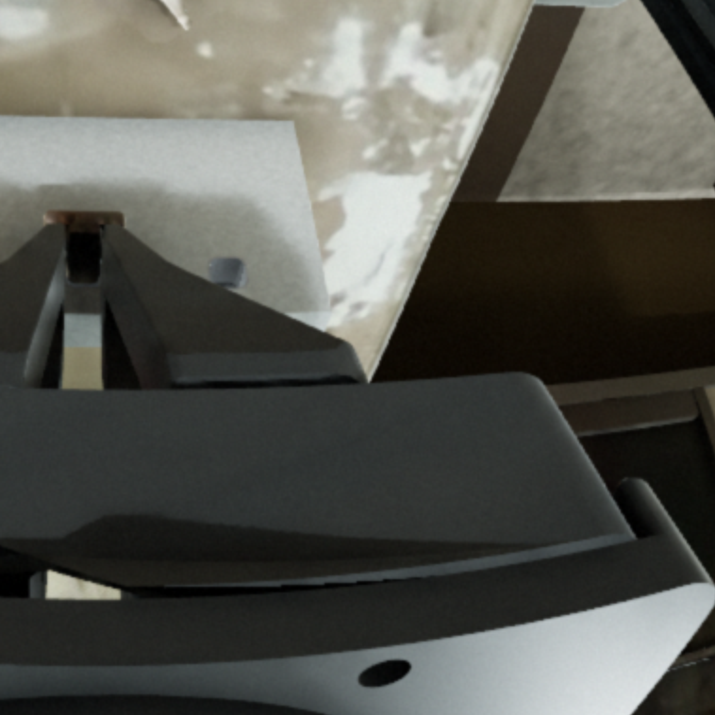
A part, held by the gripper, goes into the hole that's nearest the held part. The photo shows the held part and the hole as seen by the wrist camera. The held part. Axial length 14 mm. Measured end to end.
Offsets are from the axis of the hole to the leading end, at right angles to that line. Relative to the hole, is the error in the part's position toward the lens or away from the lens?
Toward the lens
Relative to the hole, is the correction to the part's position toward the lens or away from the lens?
Away from the lens
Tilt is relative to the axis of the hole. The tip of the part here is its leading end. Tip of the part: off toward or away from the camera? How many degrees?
Toward, 7°
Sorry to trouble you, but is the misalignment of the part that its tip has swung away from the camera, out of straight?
No
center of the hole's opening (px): (83, 272)
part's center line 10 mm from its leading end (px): (84, 236)
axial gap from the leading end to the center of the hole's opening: 6.4 mm
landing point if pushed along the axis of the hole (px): (82, 294)
